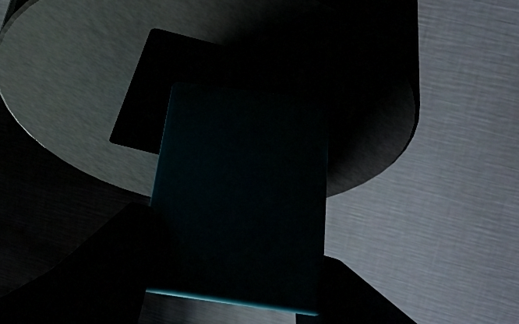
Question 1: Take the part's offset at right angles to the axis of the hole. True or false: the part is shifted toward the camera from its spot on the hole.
False
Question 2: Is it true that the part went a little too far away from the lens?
Yes
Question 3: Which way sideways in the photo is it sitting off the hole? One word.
right
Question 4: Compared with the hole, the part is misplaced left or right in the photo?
Right
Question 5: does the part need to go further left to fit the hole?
yes
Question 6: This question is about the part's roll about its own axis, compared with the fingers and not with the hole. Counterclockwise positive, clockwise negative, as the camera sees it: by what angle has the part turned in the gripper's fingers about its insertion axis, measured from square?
14°
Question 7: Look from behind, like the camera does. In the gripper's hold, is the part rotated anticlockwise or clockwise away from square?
It's rotated anticlockwise by 14 degrees.
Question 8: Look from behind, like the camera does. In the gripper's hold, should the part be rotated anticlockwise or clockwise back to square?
It should be rotated clockwise by 14 degrees.
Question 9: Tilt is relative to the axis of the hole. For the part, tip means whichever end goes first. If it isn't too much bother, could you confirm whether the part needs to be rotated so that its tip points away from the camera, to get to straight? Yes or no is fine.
No
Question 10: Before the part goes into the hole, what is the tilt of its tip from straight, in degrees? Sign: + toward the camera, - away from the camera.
-3°
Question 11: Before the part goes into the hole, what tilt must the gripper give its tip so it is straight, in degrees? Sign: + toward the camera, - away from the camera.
+3°
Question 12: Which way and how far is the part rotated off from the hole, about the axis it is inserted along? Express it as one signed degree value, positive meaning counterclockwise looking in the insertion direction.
+13°
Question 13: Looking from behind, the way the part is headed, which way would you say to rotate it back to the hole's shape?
Clockwise.
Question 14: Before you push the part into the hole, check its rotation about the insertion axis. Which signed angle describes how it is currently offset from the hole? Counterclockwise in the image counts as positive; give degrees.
+13°
